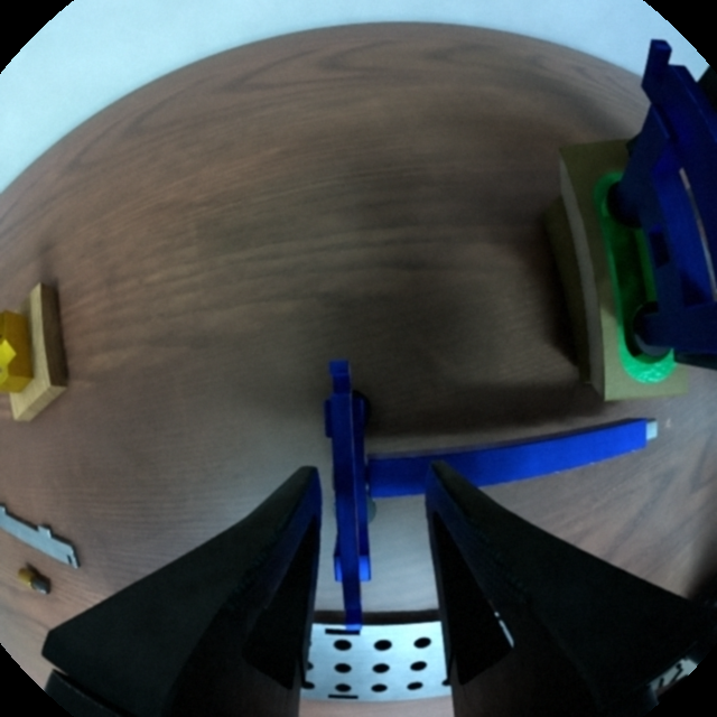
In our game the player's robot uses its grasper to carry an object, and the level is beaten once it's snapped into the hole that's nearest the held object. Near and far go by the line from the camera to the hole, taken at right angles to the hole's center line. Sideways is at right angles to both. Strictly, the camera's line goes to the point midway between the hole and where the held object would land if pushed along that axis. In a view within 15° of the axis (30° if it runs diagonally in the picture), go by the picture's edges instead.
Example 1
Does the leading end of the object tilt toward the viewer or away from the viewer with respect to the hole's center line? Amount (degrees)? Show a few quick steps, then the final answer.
Leading end at (643, 265)
50 mm back along its center line: (692, 230)
If it were straight, that would be at (684, 231)
The difference has a component of 7.0 px away from the viewer
At about 2.65 px/mm, that's 7.0 / 2.65 = 2.6 mm
Its rear end leans asin(2.6 / 50) = 3° that way, so its leading end points toward the viewer
Answer: toward, 3°
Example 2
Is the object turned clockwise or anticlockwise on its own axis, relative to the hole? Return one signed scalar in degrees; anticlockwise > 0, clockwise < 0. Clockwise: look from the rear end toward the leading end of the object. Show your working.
Across its leading end, its midline runs from (620, 183) to (654, 356)
Matched to the hole, that would run from (621, 183) to (653, 356)
So it's rolled about 1° anticlockwise
Answer: 1
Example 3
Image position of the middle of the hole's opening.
(641, 271)
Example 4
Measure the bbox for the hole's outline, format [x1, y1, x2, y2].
[601, 188, 673, 363]
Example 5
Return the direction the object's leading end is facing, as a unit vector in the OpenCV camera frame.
[0.53, -0.07, 0.85]
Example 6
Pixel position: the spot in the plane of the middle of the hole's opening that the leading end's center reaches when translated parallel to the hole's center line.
(641, 267)
